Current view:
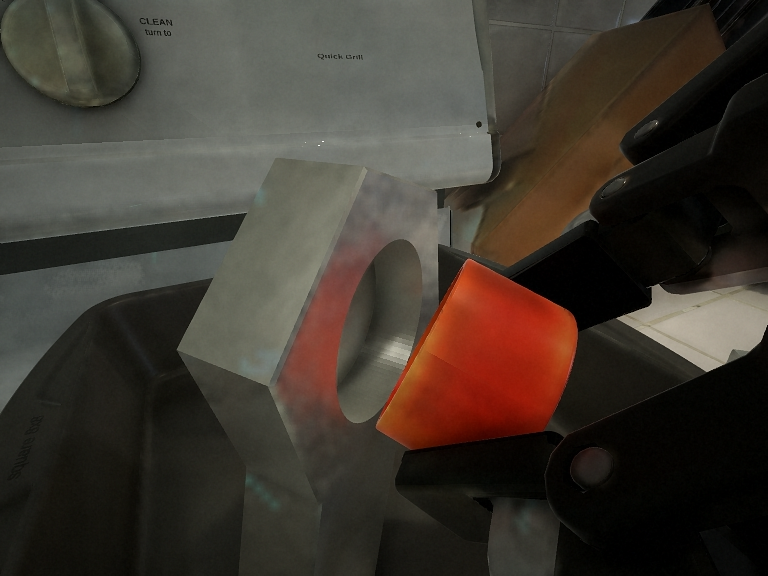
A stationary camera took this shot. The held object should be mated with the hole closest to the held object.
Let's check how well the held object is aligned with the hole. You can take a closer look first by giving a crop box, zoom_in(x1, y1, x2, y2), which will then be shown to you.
zoom_in(220, 100, 590, 470)
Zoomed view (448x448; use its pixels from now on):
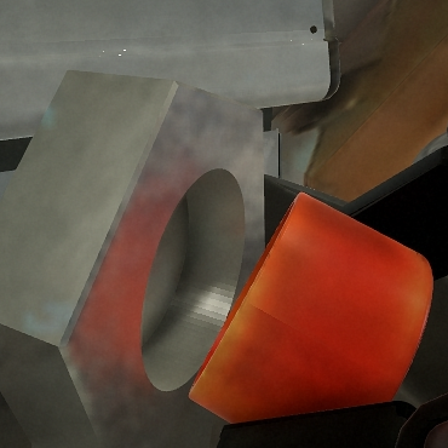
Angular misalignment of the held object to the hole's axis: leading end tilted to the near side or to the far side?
near side
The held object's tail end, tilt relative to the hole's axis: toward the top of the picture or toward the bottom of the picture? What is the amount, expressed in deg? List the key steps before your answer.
Leading end at (244, 291)
20 mm back along its center line: (340, 346)
If it were straight, that would be at (352, 322)
The difference has a component of 27.0 px toward the bottom of the picture
At about 5.71 px/mm, that's 27.0 / 5.71 = 4.7 mm
Its tail end leans asin(4.7 / 20) = 14° that way, so its leading end points toward the top of the picture
Final answer: down, 14 degrees
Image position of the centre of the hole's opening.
(202, 279)
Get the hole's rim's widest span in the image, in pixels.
229 px
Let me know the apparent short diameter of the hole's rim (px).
87 px
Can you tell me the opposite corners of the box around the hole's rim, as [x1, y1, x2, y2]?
[140, 168, 244, 391]
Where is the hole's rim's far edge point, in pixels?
(235, 289)
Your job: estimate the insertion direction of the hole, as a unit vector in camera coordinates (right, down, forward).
[-0.89, -0.21, 0.41]
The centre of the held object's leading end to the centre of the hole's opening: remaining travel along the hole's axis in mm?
9.0 mm
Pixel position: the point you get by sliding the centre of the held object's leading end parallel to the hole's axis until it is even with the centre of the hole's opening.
(201, 279)
